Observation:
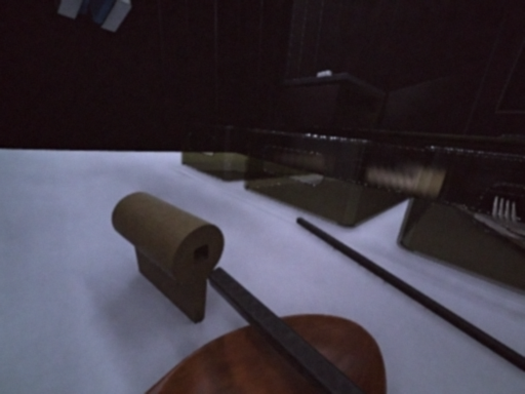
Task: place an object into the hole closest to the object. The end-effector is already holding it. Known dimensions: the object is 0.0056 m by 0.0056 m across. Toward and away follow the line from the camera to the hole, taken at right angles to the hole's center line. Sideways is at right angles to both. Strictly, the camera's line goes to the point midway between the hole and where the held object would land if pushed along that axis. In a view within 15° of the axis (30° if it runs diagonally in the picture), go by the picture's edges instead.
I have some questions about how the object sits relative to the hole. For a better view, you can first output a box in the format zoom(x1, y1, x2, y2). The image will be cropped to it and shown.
zoom(160, 220, 270, 330)
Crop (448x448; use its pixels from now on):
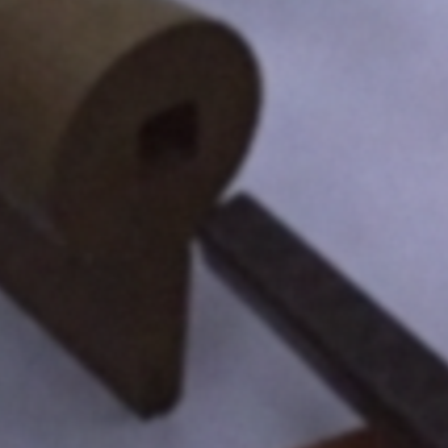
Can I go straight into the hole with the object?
No. Tilt the object's back end 6 degrees up in the image and 3 degrees away from the camera, pivoting on its leading end. Roll it 15 degrees clockwise, as seen from its back end. Shift the object 3.2 mm up in the image and 3.7 mm towards the camera. Then slide it straight in.
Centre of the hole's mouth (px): (168, 141)
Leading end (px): (219, 222)
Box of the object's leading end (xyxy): [184, 180, 251, 264]
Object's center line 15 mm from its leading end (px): (334, 327)
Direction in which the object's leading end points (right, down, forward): [-0.71, -0.30, 0.63]
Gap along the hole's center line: 6.7 mm
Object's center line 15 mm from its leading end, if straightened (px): (351, 311)
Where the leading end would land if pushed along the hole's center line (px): (169, 188)
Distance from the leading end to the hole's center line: 4.9 mm
